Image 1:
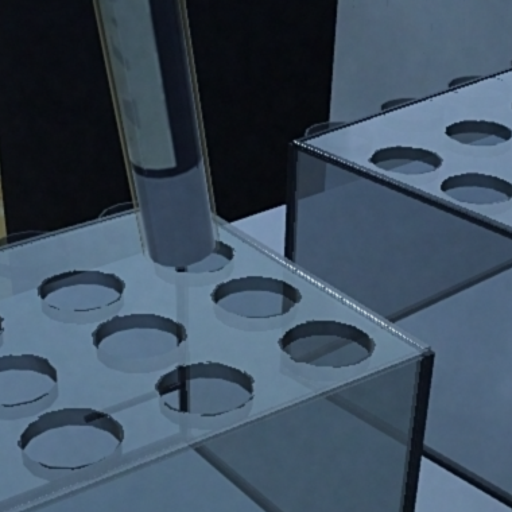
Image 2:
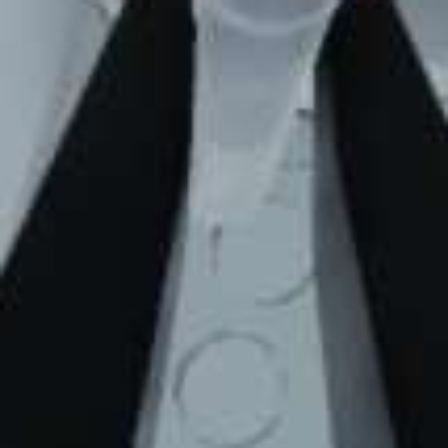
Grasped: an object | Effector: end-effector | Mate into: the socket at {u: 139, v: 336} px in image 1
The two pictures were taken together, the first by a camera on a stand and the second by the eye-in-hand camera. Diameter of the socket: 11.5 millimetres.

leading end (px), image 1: x=181, y=247
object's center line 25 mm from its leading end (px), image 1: x=147, y=50
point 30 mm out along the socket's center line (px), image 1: x=132, y=106
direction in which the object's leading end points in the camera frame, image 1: [0.14, 0.70, 0.70]
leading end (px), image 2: x=223, y=181
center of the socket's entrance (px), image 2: x=264, y=248
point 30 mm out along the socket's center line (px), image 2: x=222, y=204
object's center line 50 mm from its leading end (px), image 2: x=245, y=80
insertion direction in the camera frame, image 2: [0.05, 0.35, 0.94]
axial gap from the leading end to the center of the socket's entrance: 13.2 mm
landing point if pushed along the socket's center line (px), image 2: x=242, y=202
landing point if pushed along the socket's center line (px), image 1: x=182, y=342
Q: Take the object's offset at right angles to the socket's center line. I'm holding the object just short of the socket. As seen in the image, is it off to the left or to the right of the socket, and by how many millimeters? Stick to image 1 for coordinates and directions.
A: To the right, 5.6 mm
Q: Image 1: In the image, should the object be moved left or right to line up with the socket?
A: Left
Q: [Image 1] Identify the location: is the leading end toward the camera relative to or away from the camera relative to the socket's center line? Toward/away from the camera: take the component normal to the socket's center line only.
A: toward
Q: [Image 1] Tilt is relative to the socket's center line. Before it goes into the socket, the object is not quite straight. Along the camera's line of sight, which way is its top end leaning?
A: Toward the camera
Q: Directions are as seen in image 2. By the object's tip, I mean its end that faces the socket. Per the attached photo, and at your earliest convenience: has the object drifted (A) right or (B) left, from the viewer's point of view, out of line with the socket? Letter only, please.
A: B
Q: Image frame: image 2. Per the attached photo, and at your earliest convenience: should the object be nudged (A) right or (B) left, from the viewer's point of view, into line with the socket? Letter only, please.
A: A
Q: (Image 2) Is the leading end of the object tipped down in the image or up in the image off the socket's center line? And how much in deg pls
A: up, 1°
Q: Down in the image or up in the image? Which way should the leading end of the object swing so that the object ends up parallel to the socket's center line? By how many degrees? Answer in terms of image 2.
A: down, 1°
